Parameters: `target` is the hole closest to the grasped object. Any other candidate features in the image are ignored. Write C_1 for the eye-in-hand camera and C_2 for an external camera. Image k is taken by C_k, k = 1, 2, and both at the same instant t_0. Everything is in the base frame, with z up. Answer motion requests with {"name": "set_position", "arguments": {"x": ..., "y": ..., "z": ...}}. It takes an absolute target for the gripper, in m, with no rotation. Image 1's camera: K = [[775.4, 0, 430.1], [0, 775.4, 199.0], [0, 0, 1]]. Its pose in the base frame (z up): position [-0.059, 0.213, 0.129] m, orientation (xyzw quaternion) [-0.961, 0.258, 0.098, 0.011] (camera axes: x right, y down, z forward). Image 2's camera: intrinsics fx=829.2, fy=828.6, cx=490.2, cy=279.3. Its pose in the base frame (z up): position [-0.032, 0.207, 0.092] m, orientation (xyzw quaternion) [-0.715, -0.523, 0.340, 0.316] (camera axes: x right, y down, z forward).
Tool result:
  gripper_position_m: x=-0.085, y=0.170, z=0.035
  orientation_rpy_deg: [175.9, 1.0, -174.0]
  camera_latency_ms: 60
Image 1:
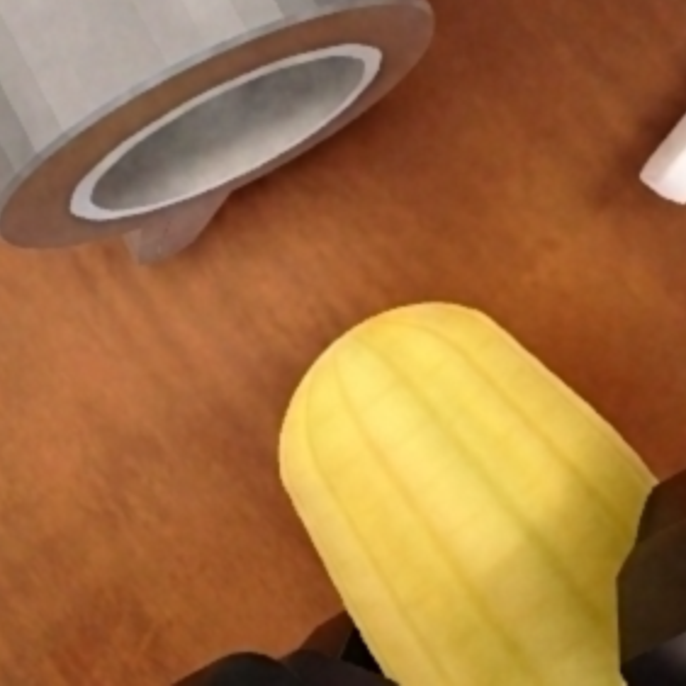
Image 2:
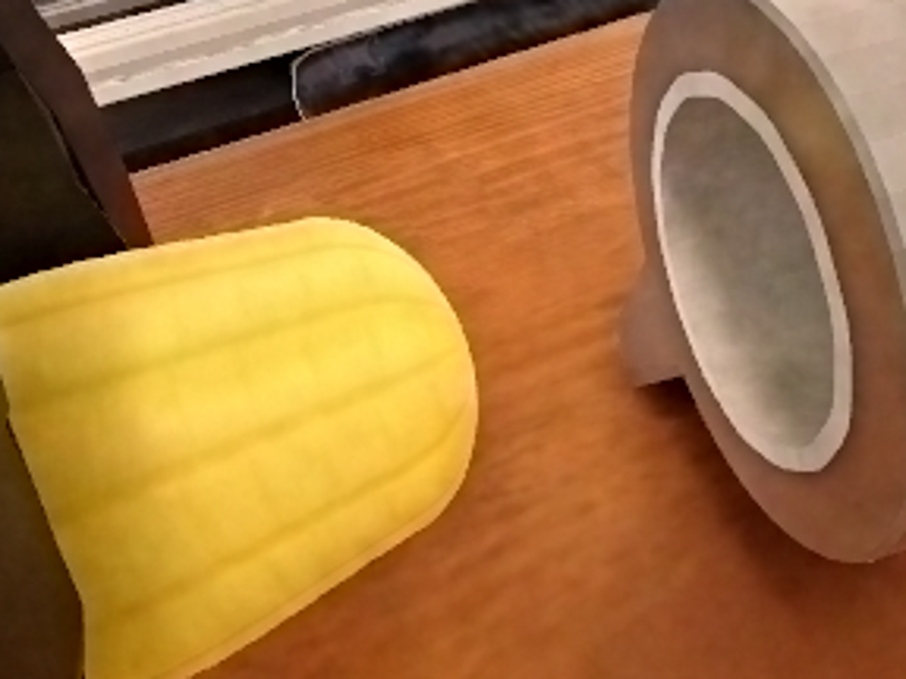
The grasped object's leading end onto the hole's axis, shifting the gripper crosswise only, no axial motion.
{"name": "set_position", "arguments": {"x": -0.085, "y": 0.170, "z": 0.034}}
